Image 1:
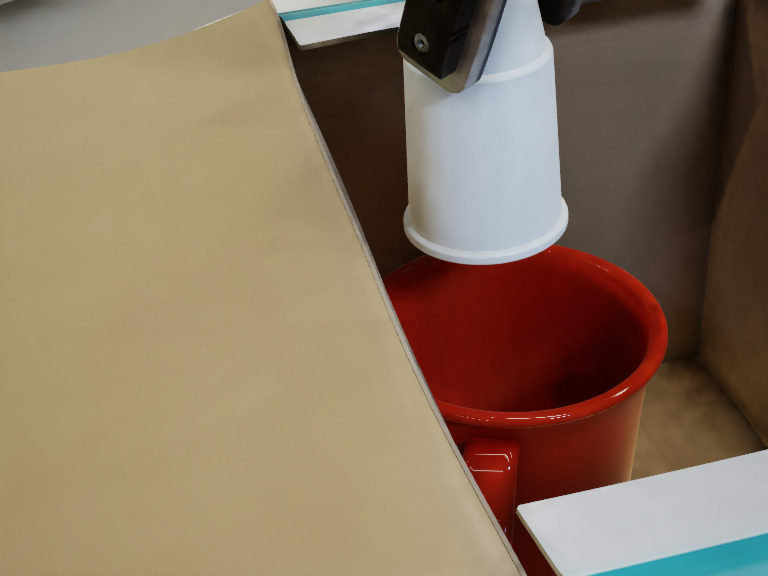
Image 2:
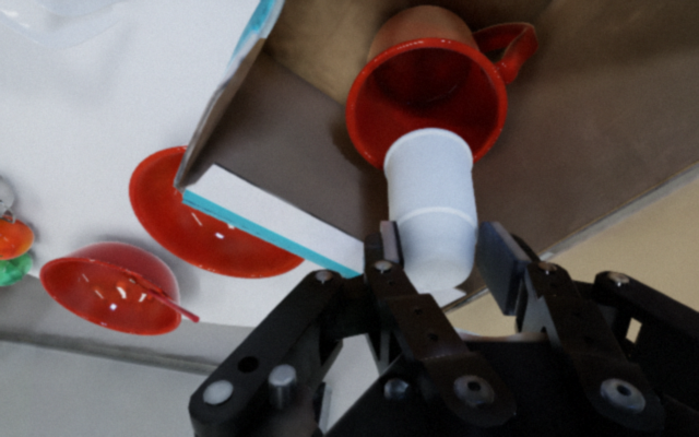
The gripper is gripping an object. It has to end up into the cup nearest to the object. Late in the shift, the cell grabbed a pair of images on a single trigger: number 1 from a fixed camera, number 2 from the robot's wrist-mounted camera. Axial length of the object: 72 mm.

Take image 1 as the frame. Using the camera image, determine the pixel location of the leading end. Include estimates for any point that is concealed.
(485, 224)
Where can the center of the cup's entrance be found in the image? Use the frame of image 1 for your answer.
(509, 320)
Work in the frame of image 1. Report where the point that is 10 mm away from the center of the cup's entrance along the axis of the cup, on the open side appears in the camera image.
(509, 291)
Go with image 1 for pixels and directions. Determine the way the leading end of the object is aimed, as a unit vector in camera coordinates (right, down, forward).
[0.08, 0.83, 0.56]
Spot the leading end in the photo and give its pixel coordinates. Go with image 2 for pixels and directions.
(427, 163)
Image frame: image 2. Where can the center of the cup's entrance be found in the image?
(423, 120)
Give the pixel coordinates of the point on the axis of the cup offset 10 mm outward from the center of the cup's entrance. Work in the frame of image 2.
(424, 129)
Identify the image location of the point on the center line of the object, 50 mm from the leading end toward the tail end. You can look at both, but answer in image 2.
(433, 234)
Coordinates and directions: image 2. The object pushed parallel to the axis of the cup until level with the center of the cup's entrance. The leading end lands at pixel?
(425, 130)
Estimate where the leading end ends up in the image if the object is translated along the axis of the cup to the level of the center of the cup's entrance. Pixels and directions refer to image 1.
(486, 314)
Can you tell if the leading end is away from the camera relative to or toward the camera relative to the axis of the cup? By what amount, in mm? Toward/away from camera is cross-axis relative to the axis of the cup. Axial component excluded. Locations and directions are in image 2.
Away, 7.2 mm
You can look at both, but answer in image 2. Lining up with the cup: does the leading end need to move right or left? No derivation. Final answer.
Left
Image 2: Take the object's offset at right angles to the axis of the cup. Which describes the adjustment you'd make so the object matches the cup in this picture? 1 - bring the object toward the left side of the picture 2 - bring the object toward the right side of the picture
1
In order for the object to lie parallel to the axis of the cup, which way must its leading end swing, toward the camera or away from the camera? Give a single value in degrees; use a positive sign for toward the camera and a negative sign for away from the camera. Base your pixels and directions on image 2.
-2
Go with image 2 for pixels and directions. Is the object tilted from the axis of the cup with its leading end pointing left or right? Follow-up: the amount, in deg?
Left, 1°
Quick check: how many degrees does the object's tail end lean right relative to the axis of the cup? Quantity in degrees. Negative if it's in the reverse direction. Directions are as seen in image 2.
1
